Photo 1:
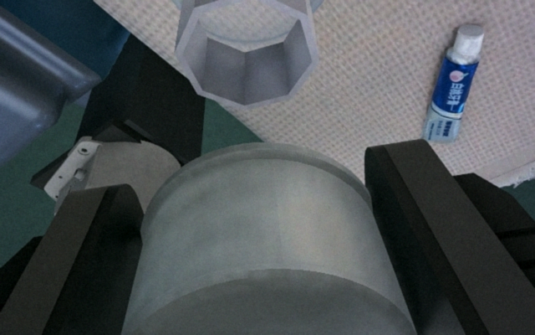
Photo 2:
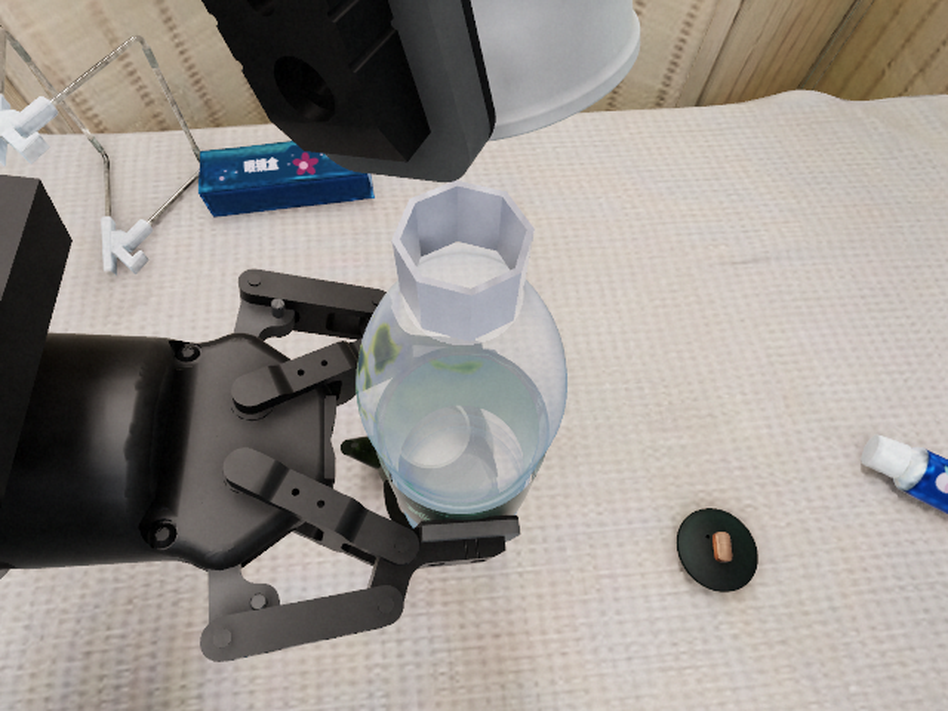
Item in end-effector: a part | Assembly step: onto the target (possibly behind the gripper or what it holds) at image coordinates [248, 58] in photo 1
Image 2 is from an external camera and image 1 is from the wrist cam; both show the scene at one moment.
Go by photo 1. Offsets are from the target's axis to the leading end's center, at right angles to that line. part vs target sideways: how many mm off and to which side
1.7 mm, right
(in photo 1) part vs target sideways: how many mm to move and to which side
1.7 mm, left
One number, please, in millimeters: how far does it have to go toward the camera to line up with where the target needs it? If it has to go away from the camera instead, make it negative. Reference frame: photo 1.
+5.3 mm
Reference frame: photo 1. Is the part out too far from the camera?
Yes
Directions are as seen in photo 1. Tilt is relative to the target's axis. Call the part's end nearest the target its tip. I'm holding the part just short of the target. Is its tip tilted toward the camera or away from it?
Away from the camera.
